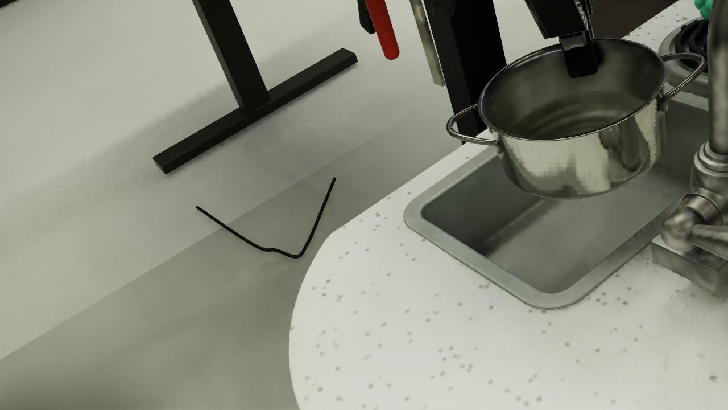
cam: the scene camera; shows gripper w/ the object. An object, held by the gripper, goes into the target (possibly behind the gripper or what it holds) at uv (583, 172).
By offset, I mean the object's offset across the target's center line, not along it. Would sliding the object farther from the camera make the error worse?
No
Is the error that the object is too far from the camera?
No
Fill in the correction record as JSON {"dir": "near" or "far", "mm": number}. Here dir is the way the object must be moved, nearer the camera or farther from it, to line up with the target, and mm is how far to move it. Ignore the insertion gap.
{"dir": "far", "mm": 21.7}
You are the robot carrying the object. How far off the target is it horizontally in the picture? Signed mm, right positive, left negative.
+2.0 mm
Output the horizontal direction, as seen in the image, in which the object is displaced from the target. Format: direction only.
right
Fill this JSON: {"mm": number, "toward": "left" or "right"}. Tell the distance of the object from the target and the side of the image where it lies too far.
{"mm": 2.0, "toward": "right"}
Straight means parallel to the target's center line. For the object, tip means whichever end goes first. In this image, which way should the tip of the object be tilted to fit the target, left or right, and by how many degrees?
Left, 2 degrees
